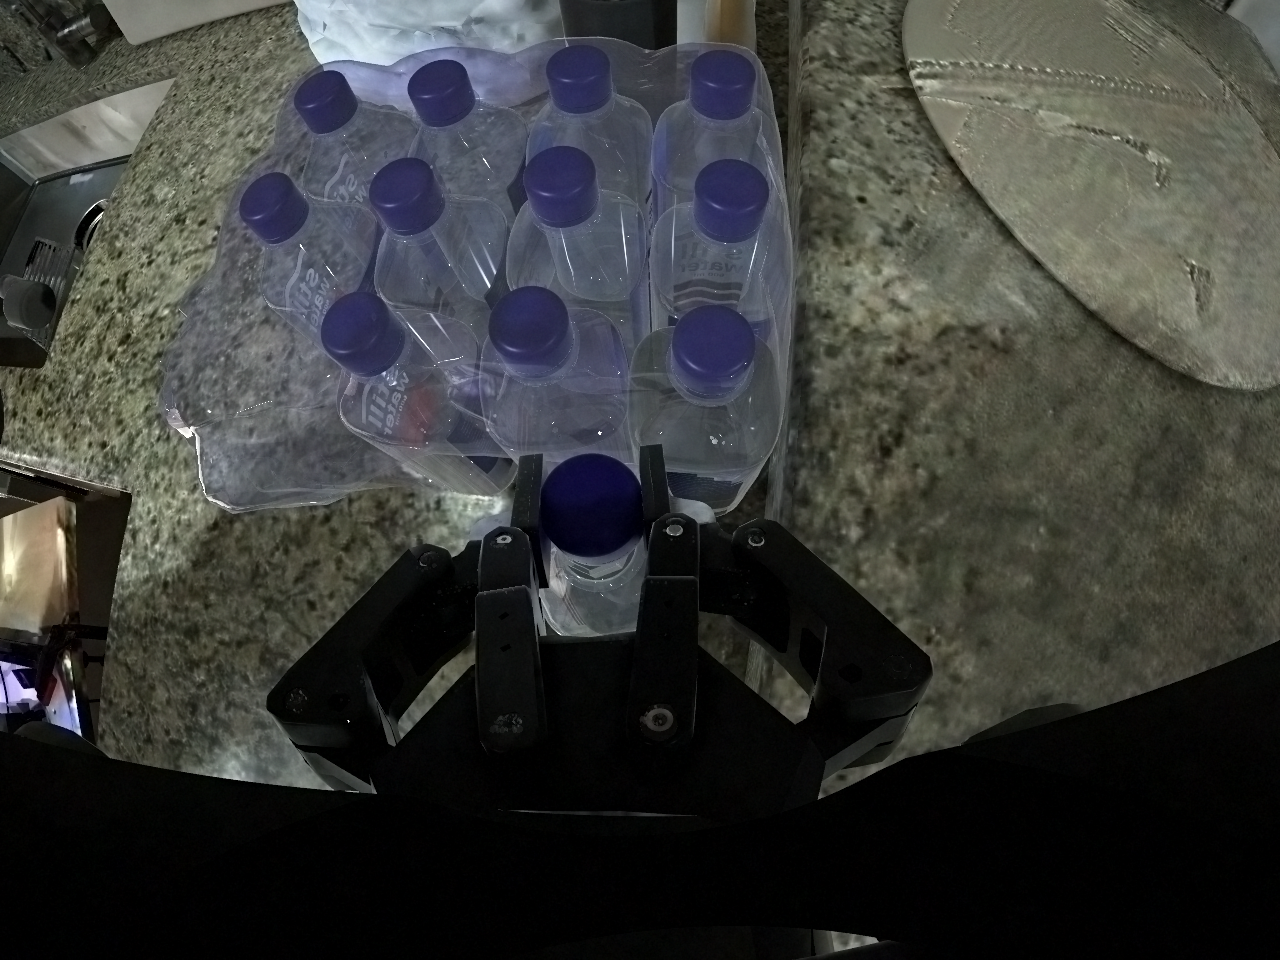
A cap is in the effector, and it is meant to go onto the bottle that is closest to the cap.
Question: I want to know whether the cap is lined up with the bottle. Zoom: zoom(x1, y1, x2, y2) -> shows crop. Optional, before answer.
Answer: zoom(510, 440, 680, 610)
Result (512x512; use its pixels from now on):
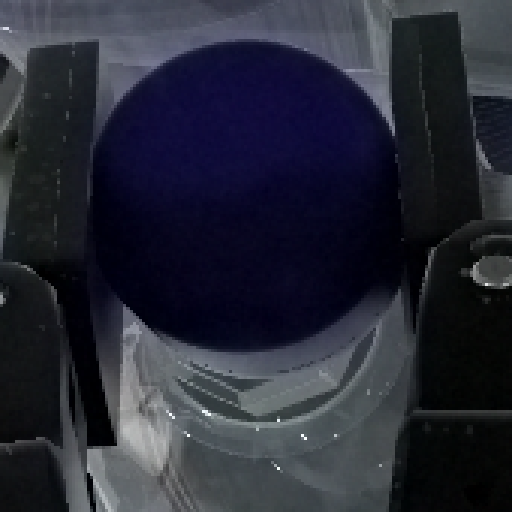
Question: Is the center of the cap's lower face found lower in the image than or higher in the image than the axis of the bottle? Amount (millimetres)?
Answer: Higher, 5 mm
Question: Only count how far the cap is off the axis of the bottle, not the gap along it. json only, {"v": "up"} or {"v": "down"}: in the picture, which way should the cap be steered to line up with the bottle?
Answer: {"v": "down"}
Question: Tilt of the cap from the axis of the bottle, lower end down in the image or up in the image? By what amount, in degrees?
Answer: Down, 4 degrees
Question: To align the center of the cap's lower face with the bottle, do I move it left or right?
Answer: Left
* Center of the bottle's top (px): [246, 287]
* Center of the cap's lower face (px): [263, 233]
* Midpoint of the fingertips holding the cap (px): [252, 113]
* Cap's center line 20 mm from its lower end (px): [238, 186]
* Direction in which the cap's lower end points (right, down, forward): [0.04, 0.27, 0.96]
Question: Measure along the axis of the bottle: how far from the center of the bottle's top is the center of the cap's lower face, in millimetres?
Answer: Can't tell exactly from nearly end-on: probably 0 to 17 mm. A side view would help.
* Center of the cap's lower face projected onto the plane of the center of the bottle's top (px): [266, 239]
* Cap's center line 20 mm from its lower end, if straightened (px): [241, 200]
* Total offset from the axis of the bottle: 5 mm
